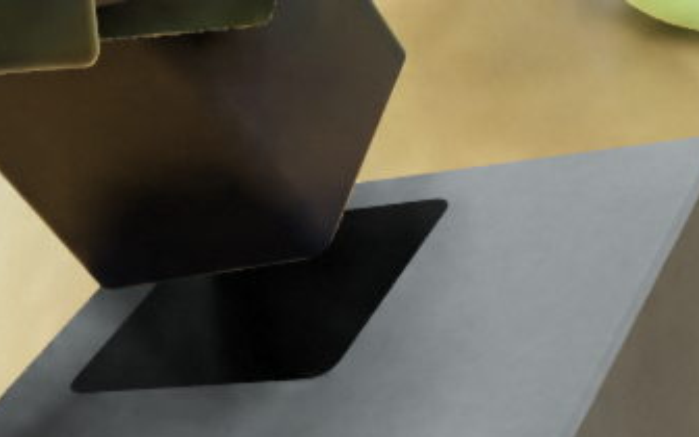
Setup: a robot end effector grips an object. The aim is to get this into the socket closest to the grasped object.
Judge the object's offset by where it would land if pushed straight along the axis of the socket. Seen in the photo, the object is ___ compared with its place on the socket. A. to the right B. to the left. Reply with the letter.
A

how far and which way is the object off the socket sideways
6 mm right

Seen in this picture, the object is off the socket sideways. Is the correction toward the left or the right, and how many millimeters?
Toward the left, 6 mm

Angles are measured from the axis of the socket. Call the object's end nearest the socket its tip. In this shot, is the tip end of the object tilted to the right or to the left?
It's tilted to the right.

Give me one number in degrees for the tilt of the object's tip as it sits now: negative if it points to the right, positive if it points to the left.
-11°

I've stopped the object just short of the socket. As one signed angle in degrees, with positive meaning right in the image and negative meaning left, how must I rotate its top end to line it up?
11°

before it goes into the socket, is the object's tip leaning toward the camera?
no

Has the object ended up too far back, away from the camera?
Yes

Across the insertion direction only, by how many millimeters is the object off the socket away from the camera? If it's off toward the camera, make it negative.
+7 mm
